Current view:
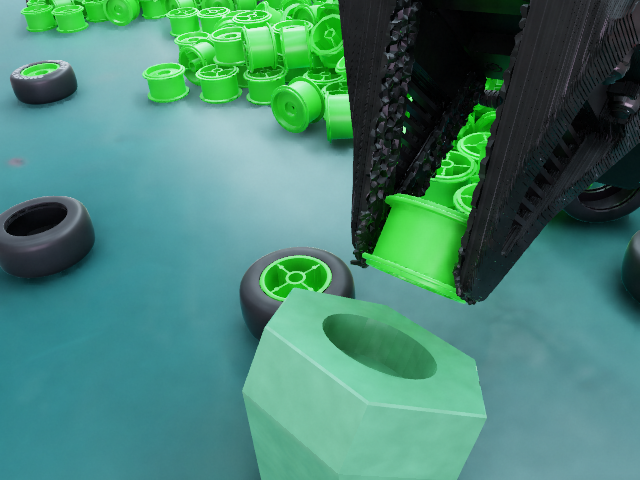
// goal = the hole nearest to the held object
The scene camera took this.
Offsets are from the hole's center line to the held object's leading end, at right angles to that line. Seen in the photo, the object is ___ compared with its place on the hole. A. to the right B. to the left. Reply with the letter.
A
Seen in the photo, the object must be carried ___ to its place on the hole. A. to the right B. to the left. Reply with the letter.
B
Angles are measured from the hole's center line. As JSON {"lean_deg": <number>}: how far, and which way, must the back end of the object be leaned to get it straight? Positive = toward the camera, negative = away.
{"lean_deg": 17.2}
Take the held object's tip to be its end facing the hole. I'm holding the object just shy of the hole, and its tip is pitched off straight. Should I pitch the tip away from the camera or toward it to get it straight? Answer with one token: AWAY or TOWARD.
AWAY
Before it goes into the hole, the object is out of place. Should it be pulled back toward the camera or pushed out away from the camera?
Pulled back
